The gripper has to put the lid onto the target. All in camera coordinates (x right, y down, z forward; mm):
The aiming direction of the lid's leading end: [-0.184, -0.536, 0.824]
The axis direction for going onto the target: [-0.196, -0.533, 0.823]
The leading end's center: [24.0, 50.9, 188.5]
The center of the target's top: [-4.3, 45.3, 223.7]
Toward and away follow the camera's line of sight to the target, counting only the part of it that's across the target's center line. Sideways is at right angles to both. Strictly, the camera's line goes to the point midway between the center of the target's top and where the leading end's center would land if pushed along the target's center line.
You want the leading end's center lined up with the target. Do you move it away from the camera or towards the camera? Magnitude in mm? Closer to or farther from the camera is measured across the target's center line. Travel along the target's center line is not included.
away, 8.8 mm
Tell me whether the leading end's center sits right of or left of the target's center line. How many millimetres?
right, 24.2 mm
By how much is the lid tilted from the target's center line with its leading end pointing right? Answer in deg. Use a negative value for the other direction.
1
